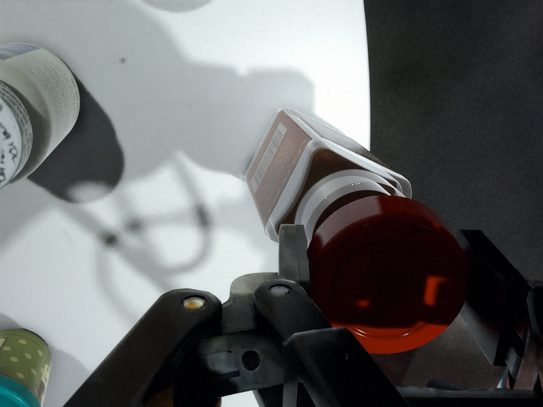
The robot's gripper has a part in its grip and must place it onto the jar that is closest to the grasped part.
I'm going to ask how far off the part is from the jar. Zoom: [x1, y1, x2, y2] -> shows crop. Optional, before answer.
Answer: [250, 90, 520, 360]
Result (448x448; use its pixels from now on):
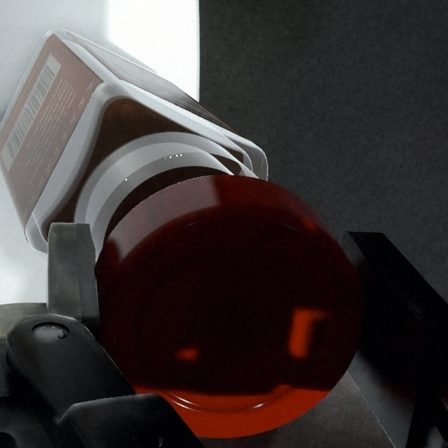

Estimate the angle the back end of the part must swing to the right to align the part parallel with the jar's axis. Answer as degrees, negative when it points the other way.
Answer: +8.0

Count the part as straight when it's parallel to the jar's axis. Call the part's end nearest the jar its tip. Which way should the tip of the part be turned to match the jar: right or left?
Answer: Left

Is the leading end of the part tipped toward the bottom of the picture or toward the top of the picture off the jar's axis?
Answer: up

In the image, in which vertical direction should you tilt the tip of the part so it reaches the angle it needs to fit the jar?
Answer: Down

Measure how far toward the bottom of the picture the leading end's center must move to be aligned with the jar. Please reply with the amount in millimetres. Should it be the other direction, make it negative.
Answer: -1.7

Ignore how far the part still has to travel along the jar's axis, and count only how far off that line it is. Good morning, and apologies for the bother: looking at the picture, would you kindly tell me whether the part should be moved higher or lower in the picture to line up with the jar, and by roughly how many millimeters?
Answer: Higher, by 1.7 mm

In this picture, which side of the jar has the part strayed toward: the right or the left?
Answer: It has strayed toward the right.

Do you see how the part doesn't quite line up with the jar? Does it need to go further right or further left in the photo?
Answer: It needs to go further left.
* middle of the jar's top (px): [186, 248]
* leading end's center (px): [215, 290]
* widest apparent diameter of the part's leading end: 253 px
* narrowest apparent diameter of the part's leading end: 219 px
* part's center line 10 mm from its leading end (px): [226, 319]
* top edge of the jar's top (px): [191, 152]
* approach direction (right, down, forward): [-0.15, -0.31, 0.94]
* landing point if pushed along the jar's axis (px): [189, 256]
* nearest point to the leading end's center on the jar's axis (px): [212, 281]
